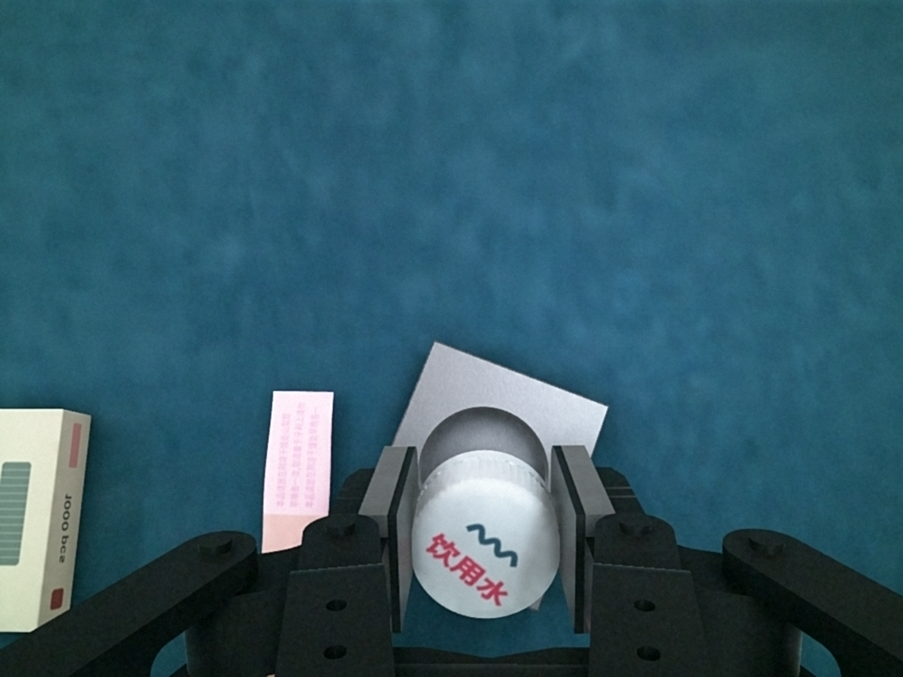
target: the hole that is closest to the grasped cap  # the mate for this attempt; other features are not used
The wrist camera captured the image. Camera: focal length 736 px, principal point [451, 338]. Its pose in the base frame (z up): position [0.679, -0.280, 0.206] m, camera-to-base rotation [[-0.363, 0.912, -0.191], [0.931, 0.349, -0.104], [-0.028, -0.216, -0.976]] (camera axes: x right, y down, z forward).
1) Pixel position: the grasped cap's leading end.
[484, 516]

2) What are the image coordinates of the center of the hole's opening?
[483, 471]

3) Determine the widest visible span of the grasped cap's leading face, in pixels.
139

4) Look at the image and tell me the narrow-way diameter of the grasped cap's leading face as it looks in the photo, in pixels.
128

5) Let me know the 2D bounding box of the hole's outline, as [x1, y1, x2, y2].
[418, 406, 548, 539]

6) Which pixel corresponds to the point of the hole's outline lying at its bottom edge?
[483, 539]

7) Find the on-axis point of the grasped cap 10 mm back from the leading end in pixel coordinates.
[484, 537]

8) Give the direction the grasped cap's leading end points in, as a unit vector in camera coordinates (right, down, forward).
[0.04, -0.21, 0.98]

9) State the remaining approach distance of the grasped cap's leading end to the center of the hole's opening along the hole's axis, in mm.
Hard to tell from nearly end-on: roughly 7 to 26 mm. A side view would help.

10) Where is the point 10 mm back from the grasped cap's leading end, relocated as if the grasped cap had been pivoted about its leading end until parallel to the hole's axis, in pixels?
[485, 517]

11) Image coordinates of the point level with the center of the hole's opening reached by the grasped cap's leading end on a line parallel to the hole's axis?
[483, 514]

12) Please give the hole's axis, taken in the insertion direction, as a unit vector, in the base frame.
[0.00, 0.00, -1.00]

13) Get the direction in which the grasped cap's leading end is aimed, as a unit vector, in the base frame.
[-0.39, -0.14, -0.91]

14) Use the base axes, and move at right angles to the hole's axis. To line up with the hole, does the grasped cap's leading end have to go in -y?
Yes

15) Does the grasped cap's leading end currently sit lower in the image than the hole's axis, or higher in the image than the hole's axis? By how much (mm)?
10 mm lower

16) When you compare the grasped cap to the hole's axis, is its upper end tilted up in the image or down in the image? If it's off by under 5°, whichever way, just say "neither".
Down

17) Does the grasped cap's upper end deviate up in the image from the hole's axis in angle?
No
